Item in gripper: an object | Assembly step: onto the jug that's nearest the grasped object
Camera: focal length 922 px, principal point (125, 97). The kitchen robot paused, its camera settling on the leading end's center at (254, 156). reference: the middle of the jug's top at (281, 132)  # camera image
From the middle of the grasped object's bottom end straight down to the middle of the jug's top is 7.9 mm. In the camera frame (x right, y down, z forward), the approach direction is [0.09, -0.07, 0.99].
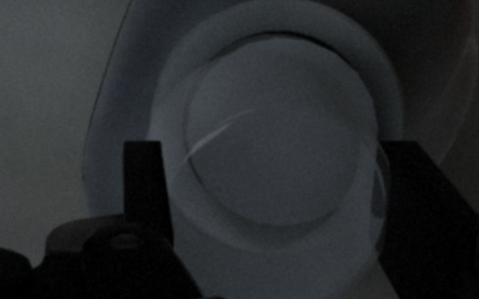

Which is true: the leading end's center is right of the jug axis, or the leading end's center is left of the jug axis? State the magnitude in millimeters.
Left, 6.2 mm

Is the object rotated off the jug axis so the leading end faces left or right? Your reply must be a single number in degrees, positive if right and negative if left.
-6

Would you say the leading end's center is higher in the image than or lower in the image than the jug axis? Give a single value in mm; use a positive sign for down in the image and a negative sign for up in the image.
4.3

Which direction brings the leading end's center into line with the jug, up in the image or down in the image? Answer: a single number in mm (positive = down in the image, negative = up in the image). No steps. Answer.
-4.3

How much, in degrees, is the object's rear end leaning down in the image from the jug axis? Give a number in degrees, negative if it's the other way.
16

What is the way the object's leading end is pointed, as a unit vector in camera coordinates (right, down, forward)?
[-0.02, -0.34, 0.94]

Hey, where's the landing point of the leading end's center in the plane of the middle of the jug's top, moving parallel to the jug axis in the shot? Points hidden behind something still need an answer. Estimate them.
(252, 152)
